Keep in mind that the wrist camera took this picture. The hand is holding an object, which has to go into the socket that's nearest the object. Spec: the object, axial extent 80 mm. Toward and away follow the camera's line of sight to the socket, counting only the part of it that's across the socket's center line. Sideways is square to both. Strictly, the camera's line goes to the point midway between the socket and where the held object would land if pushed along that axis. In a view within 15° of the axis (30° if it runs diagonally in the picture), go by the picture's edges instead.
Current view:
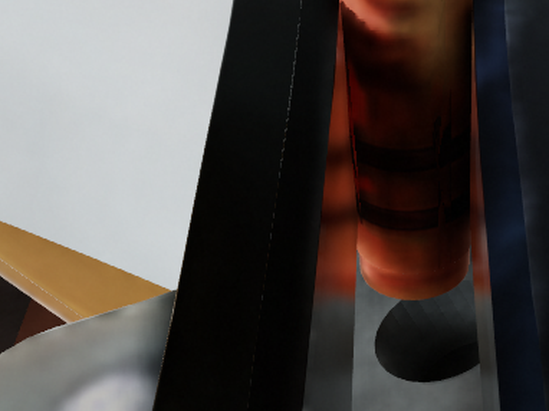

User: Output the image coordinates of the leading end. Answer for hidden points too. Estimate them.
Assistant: (414, 268)

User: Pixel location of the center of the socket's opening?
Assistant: (440, 329)

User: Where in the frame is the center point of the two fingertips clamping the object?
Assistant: (408, 72)

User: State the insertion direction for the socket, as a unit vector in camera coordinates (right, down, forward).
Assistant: [0.39, 0.67, 0.63]

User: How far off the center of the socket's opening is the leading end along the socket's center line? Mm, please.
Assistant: 6.4 mm

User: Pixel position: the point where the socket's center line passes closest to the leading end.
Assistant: (413, 287)

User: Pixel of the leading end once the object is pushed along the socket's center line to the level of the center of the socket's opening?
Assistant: (440, 310)

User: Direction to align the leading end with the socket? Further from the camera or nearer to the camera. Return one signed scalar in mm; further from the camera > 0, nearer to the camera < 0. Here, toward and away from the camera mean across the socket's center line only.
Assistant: -1.9

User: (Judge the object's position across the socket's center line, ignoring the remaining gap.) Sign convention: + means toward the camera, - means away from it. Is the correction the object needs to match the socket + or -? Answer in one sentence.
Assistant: The correction is +.

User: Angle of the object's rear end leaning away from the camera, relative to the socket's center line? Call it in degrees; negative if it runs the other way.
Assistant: -9.5

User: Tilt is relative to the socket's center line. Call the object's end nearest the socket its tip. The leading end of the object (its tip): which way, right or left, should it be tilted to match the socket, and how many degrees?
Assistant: Right, 18.5°

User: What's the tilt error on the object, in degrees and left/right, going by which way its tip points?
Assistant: 18.5° left

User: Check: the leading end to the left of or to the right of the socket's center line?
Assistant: right

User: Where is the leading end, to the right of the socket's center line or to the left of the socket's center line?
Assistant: right
